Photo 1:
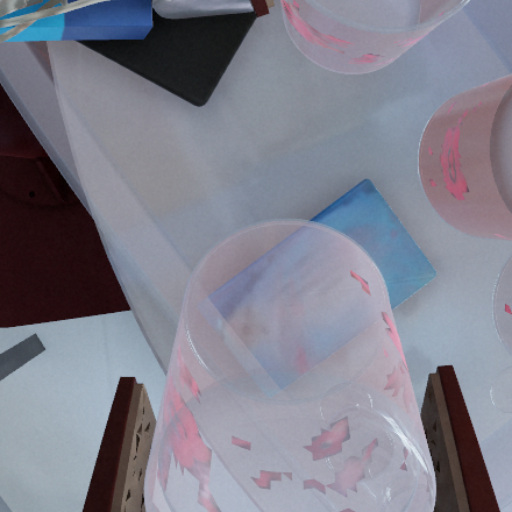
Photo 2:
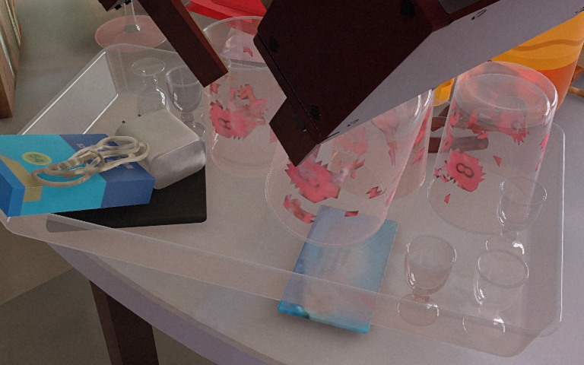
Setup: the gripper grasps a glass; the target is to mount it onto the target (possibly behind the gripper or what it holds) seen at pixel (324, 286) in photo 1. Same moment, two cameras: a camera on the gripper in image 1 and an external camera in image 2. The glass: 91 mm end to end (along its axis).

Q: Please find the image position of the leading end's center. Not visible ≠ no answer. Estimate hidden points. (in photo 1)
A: [286, 317]

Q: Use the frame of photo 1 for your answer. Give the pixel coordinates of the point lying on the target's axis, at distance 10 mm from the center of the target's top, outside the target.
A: [326, 290]

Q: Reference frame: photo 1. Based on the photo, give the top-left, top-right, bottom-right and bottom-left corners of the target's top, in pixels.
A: [206, 296], [368, 175], [440, 275], [281, 392]

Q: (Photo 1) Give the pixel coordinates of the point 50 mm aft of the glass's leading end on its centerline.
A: [288, 405]

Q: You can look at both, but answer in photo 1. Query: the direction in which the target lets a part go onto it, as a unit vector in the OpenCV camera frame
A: [0.00, -0.02, 1.00]

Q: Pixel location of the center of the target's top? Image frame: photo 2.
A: [343, 258]

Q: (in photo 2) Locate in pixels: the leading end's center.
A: [326, 194]

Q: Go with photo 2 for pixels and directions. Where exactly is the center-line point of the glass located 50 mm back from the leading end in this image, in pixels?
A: [348, 134]

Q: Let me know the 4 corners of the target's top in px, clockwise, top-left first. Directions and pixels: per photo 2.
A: [320, 203], [399, 221], [370, 323], [279, 299]

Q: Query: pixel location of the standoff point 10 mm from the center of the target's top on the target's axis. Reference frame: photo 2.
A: [344, 246]

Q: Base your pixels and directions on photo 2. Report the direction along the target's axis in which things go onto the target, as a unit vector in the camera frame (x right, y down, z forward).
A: [-0.02, 0.75, 0.66]

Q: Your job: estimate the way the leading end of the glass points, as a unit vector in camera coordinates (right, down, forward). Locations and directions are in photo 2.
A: [-0.17, 0.59, 0.79]

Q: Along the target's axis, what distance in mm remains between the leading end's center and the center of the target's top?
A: 61.0 mm

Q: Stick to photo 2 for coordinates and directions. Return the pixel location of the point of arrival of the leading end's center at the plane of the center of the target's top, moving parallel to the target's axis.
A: [321, 270]

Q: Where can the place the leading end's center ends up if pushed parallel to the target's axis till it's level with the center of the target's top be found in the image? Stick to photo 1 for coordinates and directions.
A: [284, 287]

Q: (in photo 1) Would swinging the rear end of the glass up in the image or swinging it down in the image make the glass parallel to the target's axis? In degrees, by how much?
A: up, 15°

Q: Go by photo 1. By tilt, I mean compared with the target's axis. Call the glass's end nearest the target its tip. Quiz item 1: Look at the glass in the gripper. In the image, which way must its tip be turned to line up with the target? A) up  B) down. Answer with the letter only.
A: B

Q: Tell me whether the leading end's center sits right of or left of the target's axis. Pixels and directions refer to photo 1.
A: left
